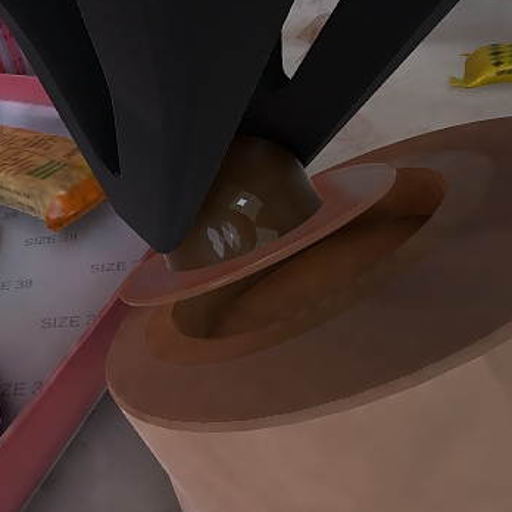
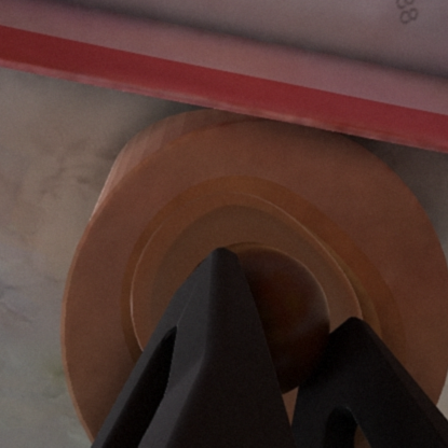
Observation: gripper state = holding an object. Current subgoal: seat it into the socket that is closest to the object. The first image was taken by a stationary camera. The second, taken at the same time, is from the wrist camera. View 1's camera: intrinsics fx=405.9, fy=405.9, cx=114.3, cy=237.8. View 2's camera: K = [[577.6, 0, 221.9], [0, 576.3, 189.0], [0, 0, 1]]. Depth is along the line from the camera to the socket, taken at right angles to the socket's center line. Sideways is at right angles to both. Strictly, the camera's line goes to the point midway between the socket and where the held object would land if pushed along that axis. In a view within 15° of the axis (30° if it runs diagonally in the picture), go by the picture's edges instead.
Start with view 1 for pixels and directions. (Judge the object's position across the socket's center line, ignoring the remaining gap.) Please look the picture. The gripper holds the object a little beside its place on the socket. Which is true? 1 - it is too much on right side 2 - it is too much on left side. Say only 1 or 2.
2
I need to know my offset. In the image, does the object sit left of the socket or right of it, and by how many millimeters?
Left of it, 5 mm
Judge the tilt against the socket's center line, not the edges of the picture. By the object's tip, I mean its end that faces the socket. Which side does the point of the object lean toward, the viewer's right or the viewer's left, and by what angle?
The viewer's left, 6°
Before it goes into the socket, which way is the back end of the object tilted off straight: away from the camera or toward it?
The back end is tilted 3° away from the camera.
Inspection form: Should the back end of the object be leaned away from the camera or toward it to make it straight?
The back end should be leaned 3° toward the camera.
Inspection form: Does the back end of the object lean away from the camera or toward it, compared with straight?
The back end leans 3° away from the camera.
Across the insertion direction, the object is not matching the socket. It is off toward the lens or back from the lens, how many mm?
Toward the lens, 4 mm.
